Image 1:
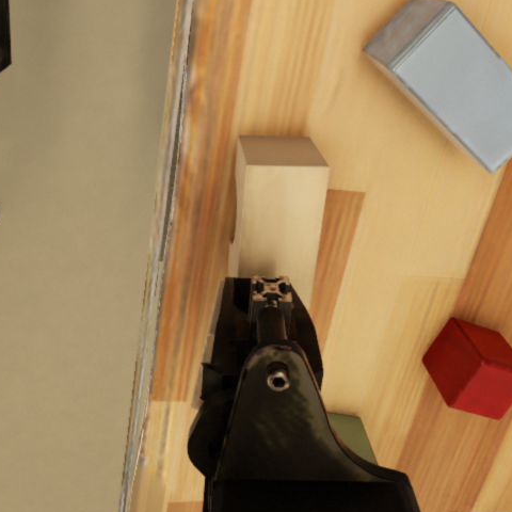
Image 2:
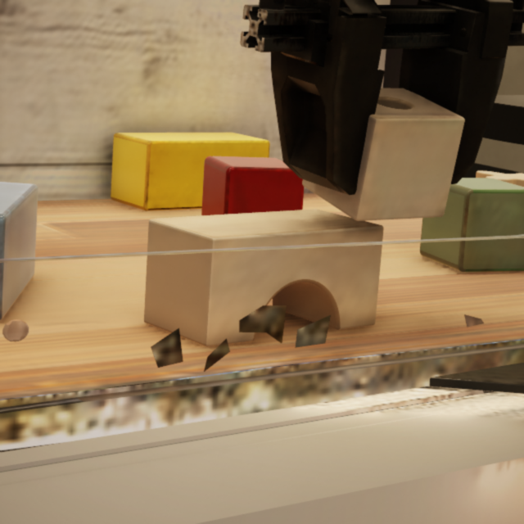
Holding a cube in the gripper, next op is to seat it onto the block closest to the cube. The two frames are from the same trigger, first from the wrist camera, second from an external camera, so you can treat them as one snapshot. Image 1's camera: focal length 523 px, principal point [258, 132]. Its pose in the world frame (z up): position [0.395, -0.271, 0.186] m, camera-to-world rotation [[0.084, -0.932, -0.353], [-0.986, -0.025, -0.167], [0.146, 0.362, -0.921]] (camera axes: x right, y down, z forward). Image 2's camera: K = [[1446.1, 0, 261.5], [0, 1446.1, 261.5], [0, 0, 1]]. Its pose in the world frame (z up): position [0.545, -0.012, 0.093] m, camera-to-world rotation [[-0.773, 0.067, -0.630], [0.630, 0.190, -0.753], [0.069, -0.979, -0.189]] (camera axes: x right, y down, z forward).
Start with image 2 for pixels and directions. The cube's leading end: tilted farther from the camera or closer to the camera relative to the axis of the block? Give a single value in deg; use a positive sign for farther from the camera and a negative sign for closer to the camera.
10
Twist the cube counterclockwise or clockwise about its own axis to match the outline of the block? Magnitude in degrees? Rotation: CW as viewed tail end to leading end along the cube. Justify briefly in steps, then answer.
Across its leading end, its midline runs from [327, 203] to [415, 199]
Matched to the block, that would run from [331, 206] to [410, 197]
So it's rolled about 8° clockwise
So: Counterclockwise, 8°
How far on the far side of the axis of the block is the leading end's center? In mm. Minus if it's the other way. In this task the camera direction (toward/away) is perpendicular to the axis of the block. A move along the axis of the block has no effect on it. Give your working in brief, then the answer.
Image 2: leading end at [372, 201], block at [269, 221]
Image 1: leading end at [250, 321], block at [280, 243]
Let g be the gap along the axis, d the offset away from image 2's camera, and s the offset to the right in image 2
s ≈ 28.0 mm
In image 2 it looks 7.8 mm out along the axis: 0.99 g + 0.16 d - 0.01 s = 7.8
In image 1 it looks 23.0 mm out along the axis: 0.57 g + 0.73 d + 0.37 s = 23.0
Solving: g = 6.1 mm, d = 12.5 mm
So: 12.5
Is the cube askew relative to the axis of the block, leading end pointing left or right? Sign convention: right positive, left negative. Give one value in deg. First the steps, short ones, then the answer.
Leading end at [372, 201]
20 mm back along its center line: [385, 133]
If it were straight, that would be at [378, 130]
The difference has a component of 6.8 px right
At about 3.61 px/mm, that's 6.8 / 3.61 = 1.9 mm
Its tail end leans asin(1.9 / 20) = 5° that way, so its leading end points left
So: -5
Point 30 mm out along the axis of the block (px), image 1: [298, 298]
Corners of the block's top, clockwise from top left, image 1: [246, 165], [331, 166], [310, 310], [233, 313]
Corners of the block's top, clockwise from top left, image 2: [146, 218], [316, 208], [386, 225], [213, 237]
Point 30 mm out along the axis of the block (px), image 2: [276, 112]
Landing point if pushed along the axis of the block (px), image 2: [370, 222]
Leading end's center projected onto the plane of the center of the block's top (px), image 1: [248, 310]
